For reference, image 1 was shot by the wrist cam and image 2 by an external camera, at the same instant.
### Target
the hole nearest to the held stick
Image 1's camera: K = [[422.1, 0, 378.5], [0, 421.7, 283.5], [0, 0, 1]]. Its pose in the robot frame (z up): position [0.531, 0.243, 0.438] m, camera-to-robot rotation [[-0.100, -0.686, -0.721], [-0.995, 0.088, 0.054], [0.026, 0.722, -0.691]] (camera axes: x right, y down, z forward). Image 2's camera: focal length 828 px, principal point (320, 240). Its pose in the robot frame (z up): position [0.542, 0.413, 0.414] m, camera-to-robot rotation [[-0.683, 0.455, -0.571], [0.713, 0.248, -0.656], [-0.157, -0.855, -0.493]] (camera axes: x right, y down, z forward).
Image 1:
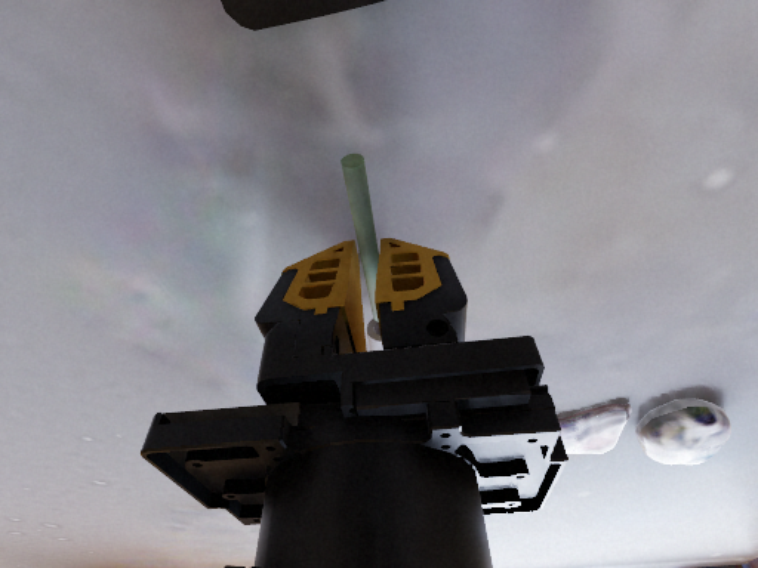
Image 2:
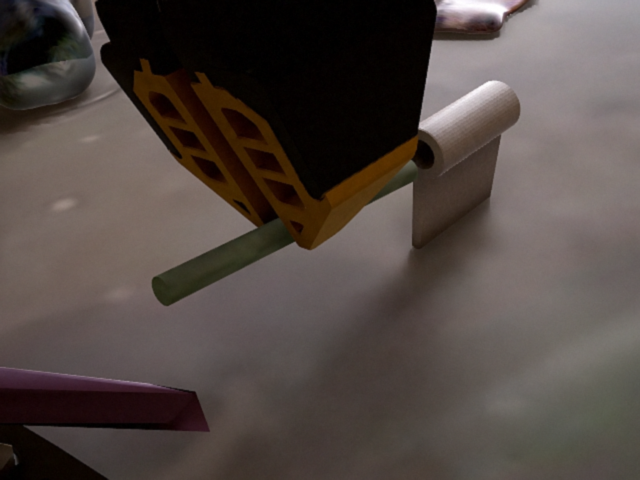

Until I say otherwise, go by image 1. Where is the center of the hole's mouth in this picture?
(383, 327)
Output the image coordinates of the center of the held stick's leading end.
(380, 315)
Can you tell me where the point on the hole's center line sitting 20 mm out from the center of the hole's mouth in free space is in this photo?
(379, 303)
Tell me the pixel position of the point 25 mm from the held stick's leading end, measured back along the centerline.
(375, 286)
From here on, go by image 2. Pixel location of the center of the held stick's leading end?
(408, 170)
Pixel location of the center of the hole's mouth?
(421, 154)
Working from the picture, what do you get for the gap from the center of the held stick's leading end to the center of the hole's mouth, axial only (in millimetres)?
8
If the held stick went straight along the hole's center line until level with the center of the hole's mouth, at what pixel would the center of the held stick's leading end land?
(423, 160)
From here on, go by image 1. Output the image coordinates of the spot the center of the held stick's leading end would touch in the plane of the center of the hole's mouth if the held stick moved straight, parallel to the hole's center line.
(382, 325)
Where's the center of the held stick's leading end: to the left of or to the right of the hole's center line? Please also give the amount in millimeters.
0 mm
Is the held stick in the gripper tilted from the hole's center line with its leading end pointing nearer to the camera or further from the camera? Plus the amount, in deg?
6° further
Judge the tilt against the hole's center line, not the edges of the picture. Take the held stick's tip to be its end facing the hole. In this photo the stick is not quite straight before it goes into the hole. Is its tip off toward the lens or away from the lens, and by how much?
Away from the lens, 6°
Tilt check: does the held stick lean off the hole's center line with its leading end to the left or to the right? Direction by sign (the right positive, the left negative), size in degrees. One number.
1
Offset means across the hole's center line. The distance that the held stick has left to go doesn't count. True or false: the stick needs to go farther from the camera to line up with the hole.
False
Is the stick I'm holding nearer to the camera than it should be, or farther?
It's farther than it should be.
